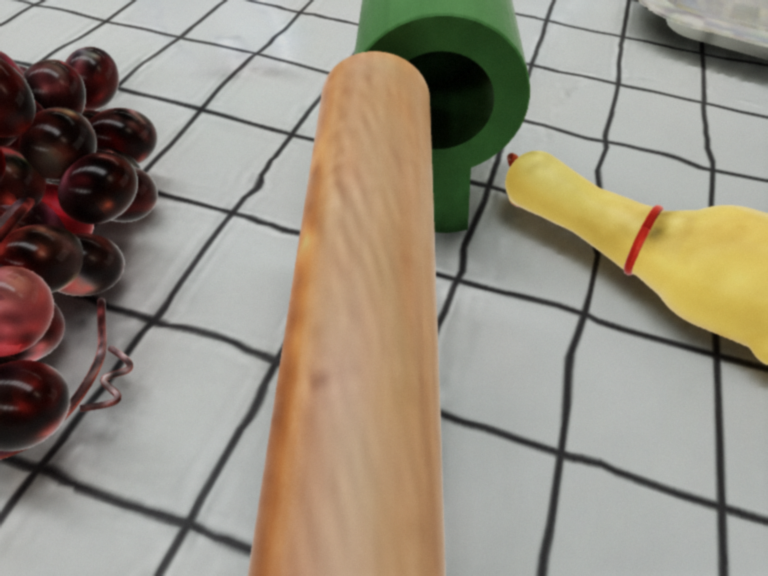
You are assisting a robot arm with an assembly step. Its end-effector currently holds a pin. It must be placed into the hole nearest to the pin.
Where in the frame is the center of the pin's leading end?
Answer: [375, 99]
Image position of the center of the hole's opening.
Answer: [438, 103]
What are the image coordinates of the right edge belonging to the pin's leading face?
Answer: [429, 99]
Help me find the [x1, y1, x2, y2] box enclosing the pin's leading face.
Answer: [321, 48, 429, 142]
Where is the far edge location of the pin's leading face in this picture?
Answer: [376, 143]
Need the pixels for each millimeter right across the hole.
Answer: 3.7
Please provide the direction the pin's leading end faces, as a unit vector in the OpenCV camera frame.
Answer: [0.03, -0.77, 0.64]
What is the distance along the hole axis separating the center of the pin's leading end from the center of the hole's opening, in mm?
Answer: 14.0 mm
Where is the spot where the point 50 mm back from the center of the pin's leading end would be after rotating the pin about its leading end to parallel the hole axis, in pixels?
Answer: [362, 244]
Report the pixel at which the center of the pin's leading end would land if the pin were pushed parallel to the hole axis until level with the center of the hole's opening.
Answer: [378, 69]
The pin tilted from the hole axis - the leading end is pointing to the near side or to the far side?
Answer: Near side
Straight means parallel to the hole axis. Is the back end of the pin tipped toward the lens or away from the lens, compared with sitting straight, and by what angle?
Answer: Away from the lens, 2°
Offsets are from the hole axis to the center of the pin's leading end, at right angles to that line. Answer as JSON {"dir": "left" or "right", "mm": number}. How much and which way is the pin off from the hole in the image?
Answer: {"dir": "left", "mm": 16.0}
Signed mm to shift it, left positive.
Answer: -16.0 mm
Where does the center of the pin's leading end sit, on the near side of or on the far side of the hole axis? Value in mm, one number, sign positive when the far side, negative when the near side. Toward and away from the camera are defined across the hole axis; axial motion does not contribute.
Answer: -9.7
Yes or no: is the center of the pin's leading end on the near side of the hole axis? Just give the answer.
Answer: Yes
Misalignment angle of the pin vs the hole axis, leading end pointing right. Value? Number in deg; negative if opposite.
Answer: -1
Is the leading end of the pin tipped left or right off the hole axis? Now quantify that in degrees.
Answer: Left, 1°
